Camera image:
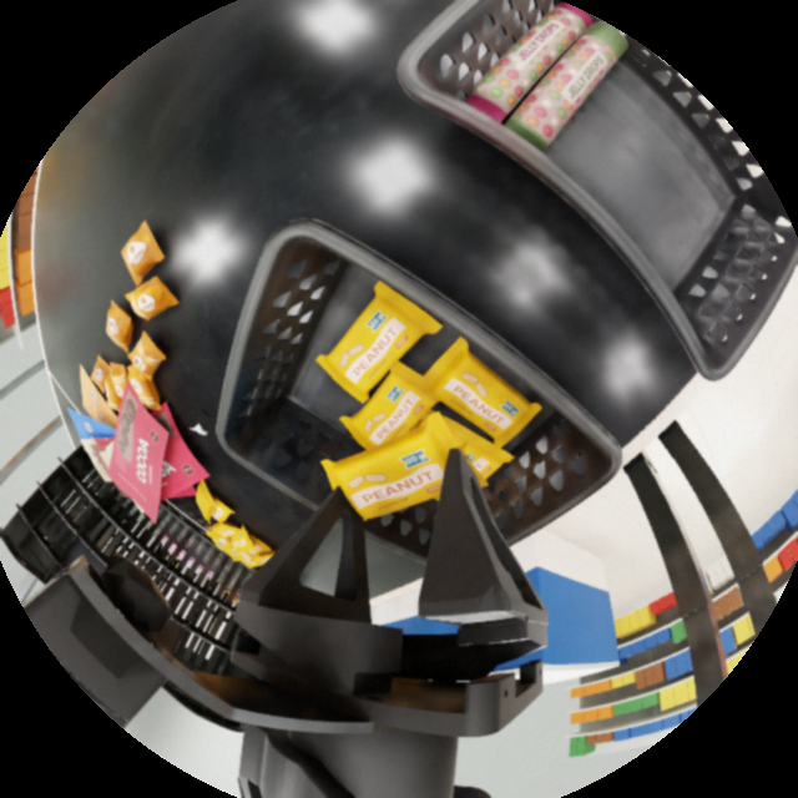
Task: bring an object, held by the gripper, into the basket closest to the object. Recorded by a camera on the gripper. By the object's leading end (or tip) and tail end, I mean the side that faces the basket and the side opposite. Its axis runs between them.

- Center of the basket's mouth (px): [395, 464]
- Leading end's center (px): [398, 468]
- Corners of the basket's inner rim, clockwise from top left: [287, 226], [618, 465], [451, 571], [221, 445]
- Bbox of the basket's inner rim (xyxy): [221, 226, 618, 571]
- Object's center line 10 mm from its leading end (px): [393, 481]
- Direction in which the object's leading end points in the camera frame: [0.23, -0.40, 0.89]
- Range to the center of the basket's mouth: 14.8 cm
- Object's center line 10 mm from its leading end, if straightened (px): [394, 483]
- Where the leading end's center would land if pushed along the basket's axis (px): [399, 464]
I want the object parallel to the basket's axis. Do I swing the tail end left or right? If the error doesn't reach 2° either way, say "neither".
Right
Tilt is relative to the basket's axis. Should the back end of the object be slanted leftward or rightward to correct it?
It should be slanted rightward.
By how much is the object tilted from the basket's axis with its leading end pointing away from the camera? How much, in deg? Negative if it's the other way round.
7
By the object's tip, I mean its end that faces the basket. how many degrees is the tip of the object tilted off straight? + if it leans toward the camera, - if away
-7°
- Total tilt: 8°
